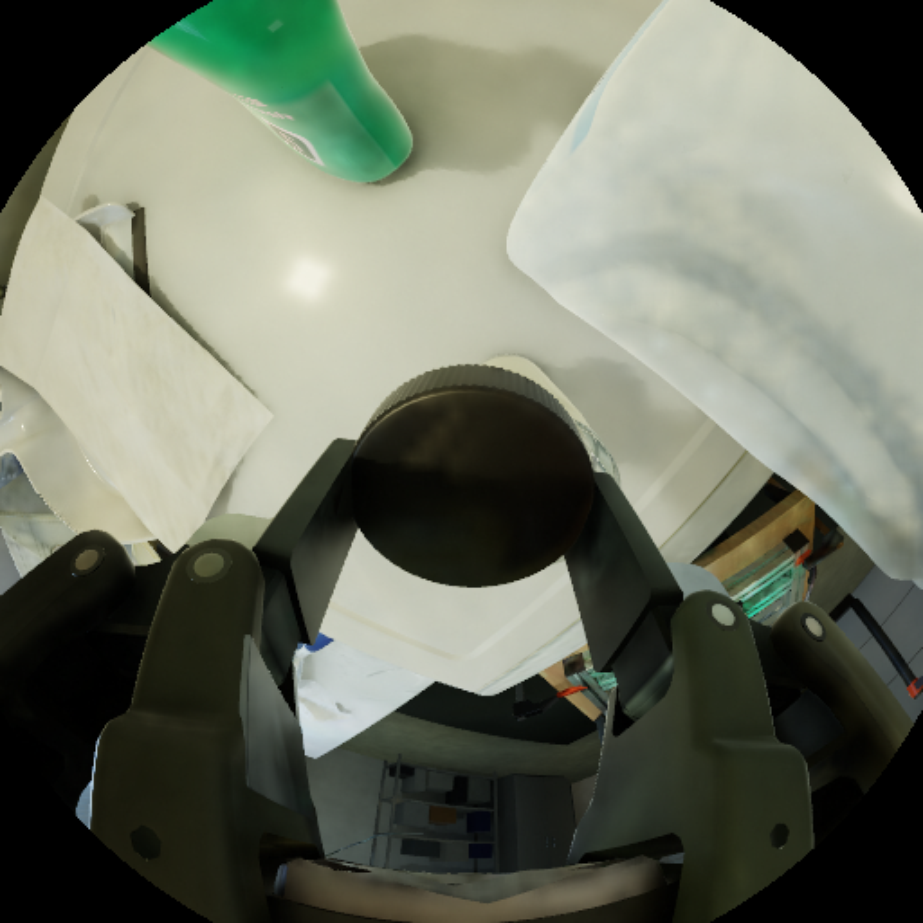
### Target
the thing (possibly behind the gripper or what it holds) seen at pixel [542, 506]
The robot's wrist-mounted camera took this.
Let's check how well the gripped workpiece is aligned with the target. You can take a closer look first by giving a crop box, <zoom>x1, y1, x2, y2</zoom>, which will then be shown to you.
<zoom>240, 140, 740, 640</zoom>
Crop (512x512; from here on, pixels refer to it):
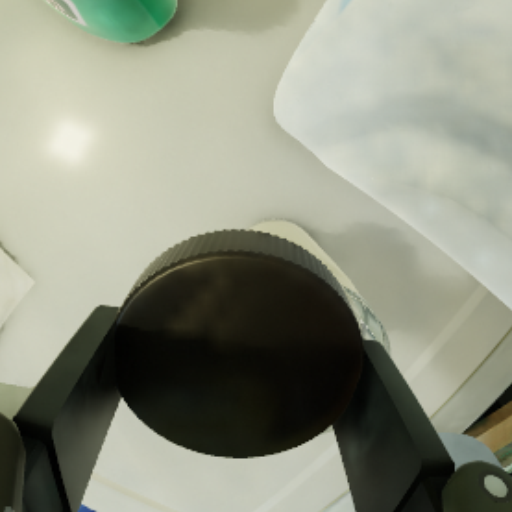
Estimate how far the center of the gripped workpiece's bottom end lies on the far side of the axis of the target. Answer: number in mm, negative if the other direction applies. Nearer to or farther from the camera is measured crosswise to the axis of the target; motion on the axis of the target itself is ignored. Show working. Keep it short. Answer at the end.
Leading end at [237, 341], target at [310, 374]
Gap along the axis ≈ 6.8 mm
Pushed straight on, it lands at [237, 327]
Its miss has a component of 59.9 px nearer to the camera
Scale that way ≈ 3.5 px/mm
Offset = 59.9 / 3.5 = 17.1 mm
Final answer: -17.1
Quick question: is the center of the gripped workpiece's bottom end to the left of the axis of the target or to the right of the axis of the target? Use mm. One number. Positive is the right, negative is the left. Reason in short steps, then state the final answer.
Leading end at [237, 341], target at [310, 374]
Gap along the axis ≈ 6.8 mm
Pushed straight on, it lands at [237, 327]
Its miss has a component of 63.3 px to the left
Scale that way ≈ 4.05 px/mm
Offset = 63.3 / 4.05 = 15.6 mm
Final answer: -15.6
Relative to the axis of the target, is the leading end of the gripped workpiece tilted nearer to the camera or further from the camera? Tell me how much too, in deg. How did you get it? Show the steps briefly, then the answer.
If it were straight, the gripped workpiece would be seen about 28° from end-on
It's seen about 33° from end-on
Its rear end leans 33 - 28 = 5° further from the camera, so its leading end points nearer to the camera
Final answer: Nearer, 5°
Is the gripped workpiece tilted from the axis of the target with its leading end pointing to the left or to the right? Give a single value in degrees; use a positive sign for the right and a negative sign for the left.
+3
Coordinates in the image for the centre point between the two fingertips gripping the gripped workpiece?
[234, 356]
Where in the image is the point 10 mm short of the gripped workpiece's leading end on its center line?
[235, 368]
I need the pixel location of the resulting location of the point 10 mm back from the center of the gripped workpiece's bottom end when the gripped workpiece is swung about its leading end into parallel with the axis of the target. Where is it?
[237, 365]
